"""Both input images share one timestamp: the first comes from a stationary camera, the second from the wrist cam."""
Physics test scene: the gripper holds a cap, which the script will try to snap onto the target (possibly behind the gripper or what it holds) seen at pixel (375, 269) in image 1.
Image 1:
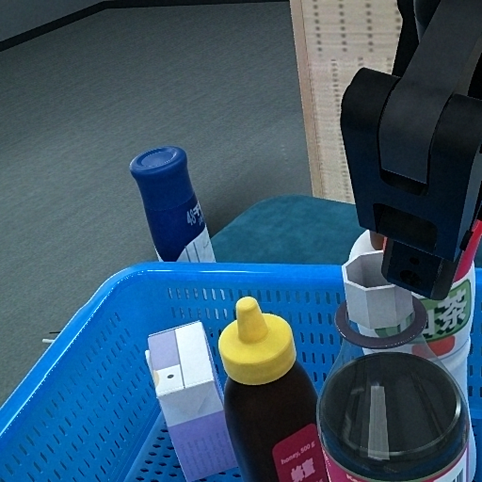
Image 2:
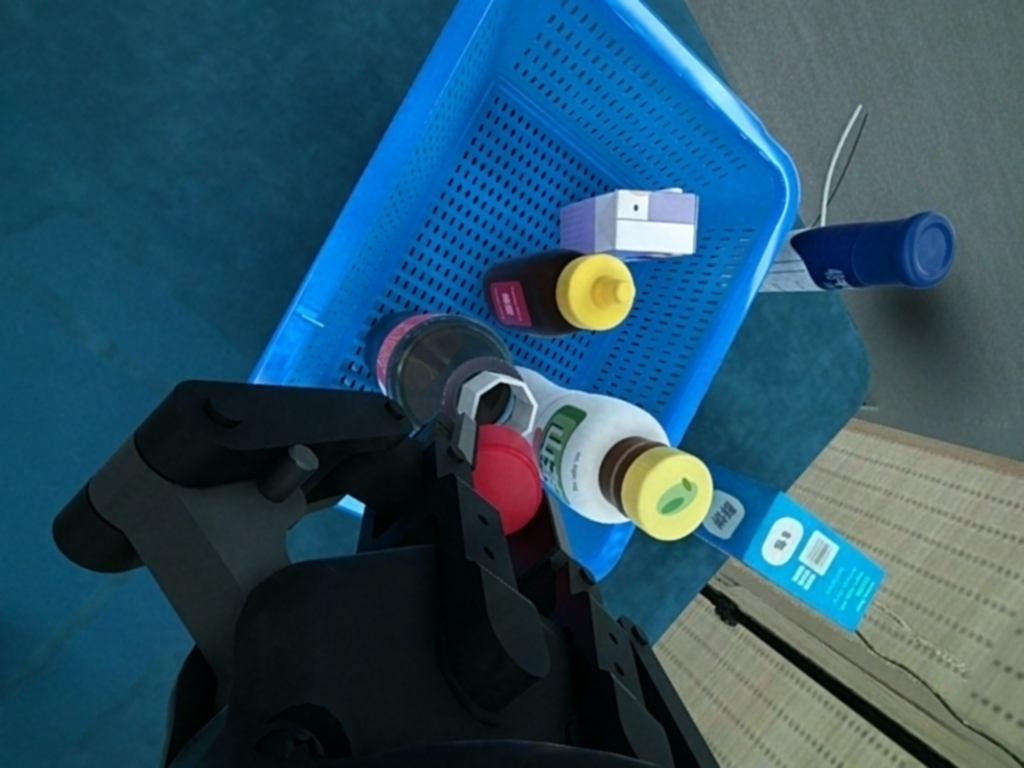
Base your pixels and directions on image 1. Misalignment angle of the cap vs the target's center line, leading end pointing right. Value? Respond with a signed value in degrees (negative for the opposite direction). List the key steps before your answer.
Leading end at (427, 252)
10 mm back along its center line: (431, 232)
If it were straight, that would be at (425, 228)
The difference has a component of 5.3 px right
At about 3.1 px/mm, that's 5.3 / 3.1 = 1.7 mm
Its rear end leans asin(1.7 / 10) = 10° that way, so its leading end points left
Answer: -10
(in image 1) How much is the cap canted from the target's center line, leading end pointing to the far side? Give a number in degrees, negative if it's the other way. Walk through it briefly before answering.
Leading end at (427, 252)
10 mm back along its center line: (431, 232)
If it were straight, that would be at (425, 228)
The difference has a component of 4.0 px to the near side
At about 1.62 px/mm, that's 4.0 / 1.62 = 2.5 mm
Its rear end leans asin(2.5 / 10) = 14° that way, so its leading end points to the far side
Answer: 14
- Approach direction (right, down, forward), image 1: [0.20, 0.83, 0.52]
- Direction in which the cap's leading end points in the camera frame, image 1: [0.06, 0.67, 0.74]
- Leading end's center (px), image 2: (491, 467)
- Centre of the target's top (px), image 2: (504, 412)
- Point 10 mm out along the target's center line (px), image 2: (514, 418)
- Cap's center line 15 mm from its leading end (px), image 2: (492, 486)
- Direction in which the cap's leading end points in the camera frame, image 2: [-0.05, -0.23, 0.97]
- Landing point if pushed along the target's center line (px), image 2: (486, 462)
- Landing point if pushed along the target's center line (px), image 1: (427, 265)
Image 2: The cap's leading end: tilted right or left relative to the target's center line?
Right
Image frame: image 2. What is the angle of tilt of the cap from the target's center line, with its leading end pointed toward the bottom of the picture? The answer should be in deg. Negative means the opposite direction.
-4
